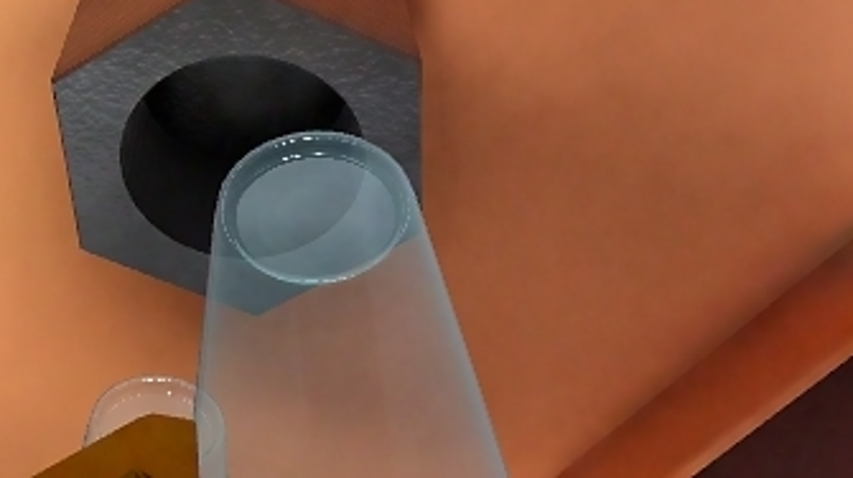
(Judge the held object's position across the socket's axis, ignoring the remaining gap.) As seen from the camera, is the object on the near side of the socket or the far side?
far

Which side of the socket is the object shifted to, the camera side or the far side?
The far side, 5.5 mm.

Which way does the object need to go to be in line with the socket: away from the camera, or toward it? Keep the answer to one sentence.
It needs to go toward the camera.

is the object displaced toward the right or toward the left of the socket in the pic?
toward the right

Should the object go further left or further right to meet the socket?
left

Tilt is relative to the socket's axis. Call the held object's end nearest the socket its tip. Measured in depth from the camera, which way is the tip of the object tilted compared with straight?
Toward the camera

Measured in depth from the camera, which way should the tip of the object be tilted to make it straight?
Away from the camera
